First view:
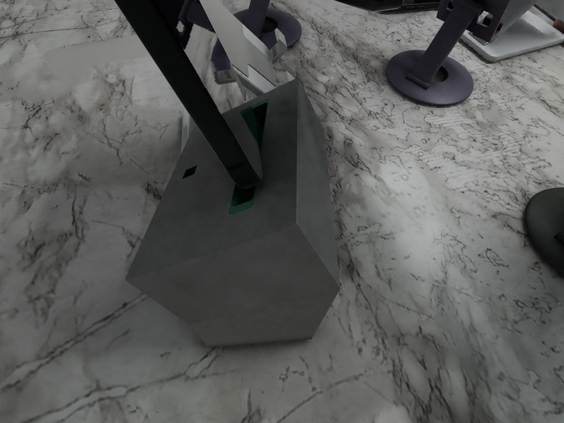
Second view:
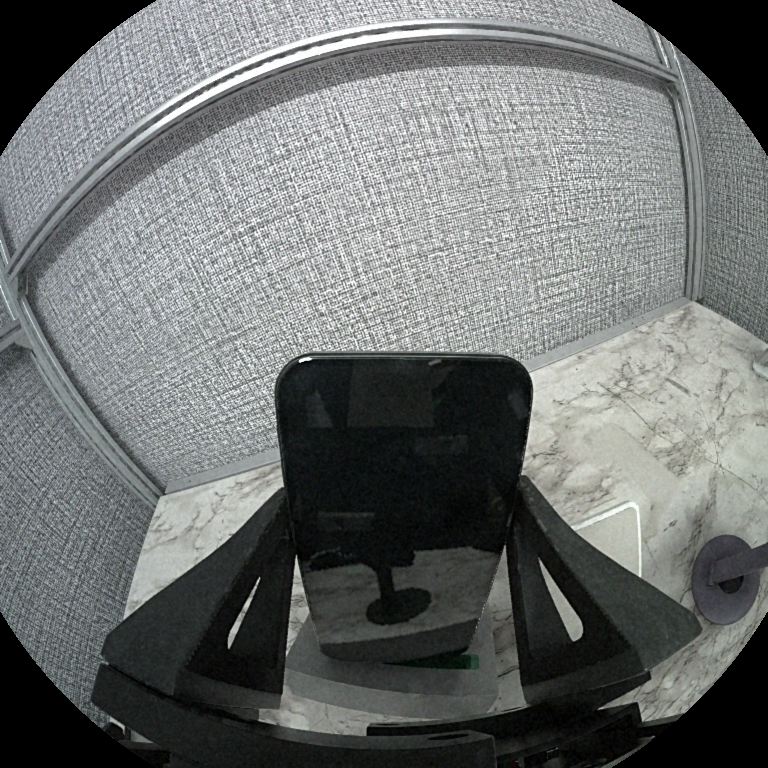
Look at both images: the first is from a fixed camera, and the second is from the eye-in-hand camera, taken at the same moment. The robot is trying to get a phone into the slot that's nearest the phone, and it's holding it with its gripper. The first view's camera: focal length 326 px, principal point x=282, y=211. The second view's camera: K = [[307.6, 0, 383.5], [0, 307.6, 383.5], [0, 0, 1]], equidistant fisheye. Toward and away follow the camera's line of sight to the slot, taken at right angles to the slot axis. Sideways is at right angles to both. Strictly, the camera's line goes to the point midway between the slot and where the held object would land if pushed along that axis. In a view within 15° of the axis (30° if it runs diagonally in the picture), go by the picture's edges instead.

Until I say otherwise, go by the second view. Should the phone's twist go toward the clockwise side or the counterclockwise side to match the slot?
clockwise
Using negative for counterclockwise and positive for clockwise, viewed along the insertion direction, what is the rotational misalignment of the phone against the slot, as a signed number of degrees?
-10°
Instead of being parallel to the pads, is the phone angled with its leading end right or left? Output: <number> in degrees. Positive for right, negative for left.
-1
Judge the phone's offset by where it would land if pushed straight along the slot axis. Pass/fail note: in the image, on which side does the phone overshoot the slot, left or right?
Left
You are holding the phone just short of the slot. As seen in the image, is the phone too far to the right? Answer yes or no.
No
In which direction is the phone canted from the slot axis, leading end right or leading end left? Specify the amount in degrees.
0 degrees
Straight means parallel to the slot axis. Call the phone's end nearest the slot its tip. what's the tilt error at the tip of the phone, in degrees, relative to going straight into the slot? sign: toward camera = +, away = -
-4°
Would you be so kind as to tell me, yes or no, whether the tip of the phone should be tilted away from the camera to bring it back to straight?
No
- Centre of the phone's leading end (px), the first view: x=251, y=146
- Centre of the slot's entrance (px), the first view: x=252, y=145
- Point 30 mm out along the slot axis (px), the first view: x=211, y=82
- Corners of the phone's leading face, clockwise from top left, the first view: x=240, y=119, x=255, y=113, x=265, y=184, x=245, y=192
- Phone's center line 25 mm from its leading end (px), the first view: x=220, y=92
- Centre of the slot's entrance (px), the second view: x=398, y=658
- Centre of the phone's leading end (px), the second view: x=394, y=657
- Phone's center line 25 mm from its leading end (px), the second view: x=396, y=634
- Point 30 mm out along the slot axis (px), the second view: x=401, y=626
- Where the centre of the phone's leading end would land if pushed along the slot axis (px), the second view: x=394, y=657
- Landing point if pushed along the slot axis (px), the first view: x=251, y=147
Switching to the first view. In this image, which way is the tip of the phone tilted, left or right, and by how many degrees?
Left, 4 degrees
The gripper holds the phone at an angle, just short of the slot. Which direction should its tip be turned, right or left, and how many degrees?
Right, 4 degrees
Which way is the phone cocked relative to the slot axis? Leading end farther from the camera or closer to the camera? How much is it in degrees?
1 degree farther
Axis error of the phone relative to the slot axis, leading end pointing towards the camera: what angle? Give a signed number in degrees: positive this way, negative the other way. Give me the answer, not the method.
-1
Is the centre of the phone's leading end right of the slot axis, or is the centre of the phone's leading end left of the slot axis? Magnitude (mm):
1 mm left
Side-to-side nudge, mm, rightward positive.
1 mm
